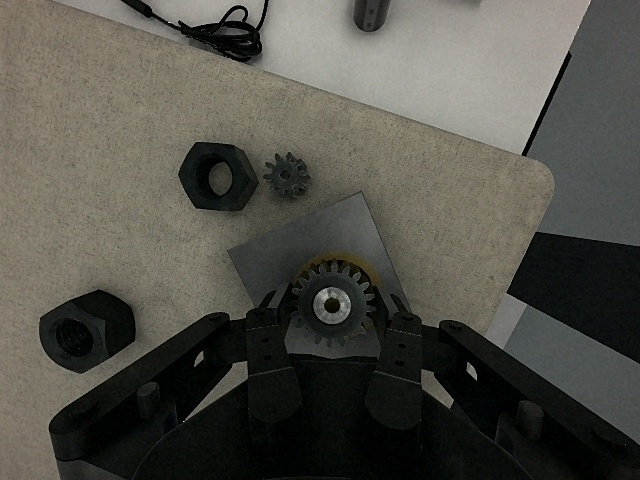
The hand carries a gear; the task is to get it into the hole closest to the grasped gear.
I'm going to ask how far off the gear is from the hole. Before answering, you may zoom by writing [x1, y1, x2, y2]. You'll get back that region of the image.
[260, 200, 420, 360]
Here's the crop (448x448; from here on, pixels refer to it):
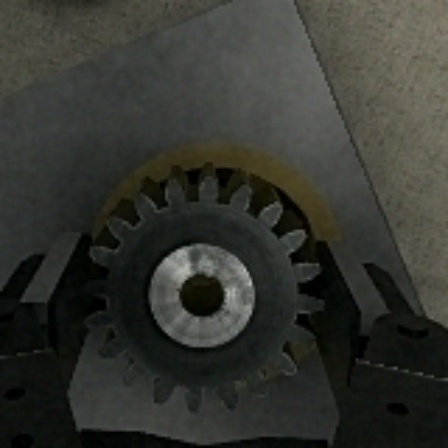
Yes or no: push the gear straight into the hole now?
No. Swing the gear's back end 5.0 deg away from the camera, pivoting on its leading end. Shift the gear 3.1 mm right and 2.2 mm away from the camera. Then slide it straight in.
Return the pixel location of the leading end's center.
x=202, y=267
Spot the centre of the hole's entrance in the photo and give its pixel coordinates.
x=215, y=269
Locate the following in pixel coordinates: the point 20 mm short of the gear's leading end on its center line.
x=201, y=295
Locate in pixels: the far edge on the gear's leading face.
x=201, y=371
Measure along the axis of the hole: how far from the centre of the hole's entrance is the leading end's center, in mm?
4.5 mm
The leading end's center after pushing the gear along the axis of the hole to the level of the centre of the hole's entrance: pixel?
x=202, y=260
